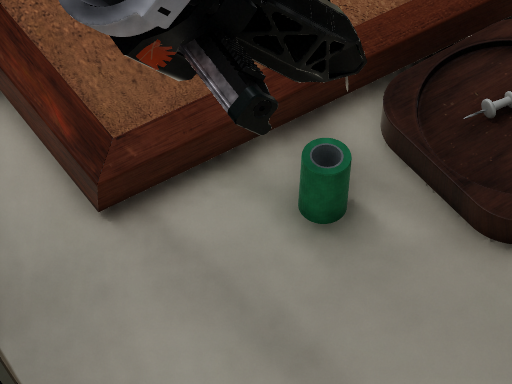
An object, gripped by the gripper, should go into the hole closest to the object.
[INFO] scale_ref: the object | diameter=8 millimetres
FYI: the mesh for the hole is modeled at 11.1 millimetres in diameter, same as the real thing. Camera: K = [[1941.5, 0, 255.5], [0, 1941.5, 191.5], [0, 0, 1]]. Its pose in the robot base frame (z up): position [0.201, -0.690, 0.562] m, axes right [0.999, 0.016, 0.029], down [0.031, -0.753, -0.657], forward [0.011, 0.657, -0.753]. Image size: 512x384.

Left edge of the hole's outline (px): (311, 154)
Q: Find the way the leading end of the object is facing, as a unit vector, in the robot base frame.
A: [0.11, -0.02, -0.99]
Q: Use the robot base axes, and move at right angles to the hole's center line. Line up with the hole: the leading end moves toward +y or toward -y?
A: -y
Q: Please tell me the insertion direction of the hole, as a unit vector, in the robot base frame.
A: [0.00, 0.00, -1.00]
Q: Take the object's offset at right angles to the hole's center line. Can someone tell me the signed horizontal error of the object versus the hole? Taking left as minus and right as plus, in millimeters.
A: +6 mm
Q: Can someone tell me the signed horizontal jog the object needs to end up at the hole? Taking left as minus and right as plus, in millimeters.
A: -6 mm
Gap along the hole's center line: 29 mm
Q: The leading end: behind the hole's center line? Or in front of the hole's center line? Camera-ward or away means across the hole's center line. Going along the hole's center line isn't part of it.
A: Behind
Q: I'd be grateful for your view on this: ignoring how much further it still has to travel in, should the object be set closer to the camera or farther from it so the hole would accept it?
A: closer
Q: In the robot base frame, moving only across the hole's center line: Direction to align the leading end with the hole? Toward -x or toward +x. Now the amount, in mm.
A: -x, 6 mm
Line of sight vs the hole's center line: 42 degrees
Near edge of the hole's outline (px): (325, 166)
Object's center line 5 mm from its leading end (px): (346, 81)
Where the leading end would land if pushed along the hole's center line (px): (342, 146)
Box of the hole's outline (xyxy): [311, 144, 341, 166]
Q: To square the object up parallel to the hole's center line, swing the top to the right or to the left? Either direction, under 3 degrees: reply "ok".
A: Right
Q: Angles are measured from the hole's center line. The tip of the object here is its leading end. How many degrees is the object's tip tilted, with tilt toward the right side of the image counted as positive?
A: 6°
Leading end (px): (347, 91)
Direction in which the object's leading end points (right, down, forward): [0.08, 0.67, 0.73]
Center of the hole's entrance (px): (326, 155)
